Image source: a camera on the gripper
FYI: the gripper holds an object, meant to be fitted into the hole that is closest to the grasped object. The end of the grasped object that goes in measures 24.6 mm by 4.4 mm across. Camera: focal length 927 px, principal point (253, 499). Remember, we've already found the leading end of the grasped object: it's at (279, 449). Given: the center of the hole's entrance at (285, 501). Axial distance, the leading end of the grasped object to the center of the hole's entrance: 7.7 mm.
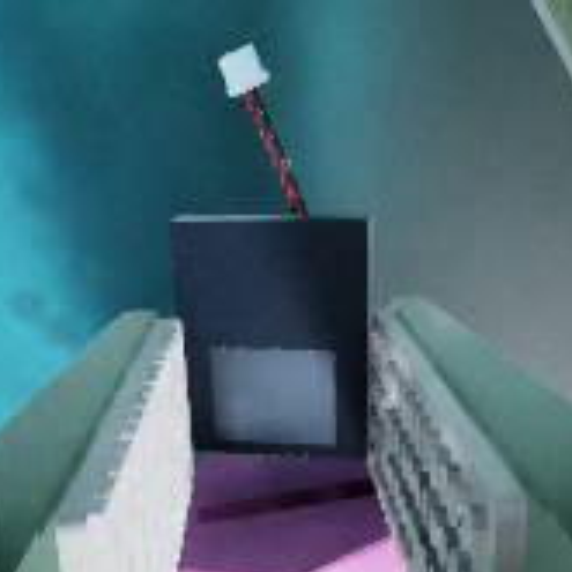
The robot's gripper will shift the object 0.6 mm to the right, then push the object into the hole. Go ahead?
No. That move goes the wrong way. Swing the object's rear end 9 degrees to the left, pivoting on its leading end. Twist it 14 degrees anticlockwise, as seen from its rear end. Move the object 0.6 mm to the left. Then push it straight in.

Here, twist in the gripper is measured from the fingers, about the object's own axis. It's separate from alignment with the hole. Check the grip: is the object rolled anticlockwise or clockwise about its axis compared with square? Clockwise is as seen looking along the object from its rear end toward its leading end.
clockwise

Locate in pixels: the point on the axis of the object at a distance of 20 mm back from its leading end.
(273, 302)

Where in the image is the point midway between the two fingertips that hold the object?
(276, 398)

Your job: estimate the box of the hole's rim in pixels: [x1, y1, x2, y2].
[194, 476, 379, 526]

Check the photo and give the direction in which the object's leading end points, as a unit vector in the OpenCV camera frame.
[0.05, 0.90, 0.43]

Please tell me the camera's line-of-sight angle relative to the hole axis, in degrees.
64 degrees

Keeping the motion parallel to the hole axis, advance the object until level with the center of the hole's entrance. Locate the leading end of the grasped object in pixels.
(289, 499)

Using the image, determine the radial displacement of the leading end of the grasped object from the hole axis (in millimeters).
0.6 mm
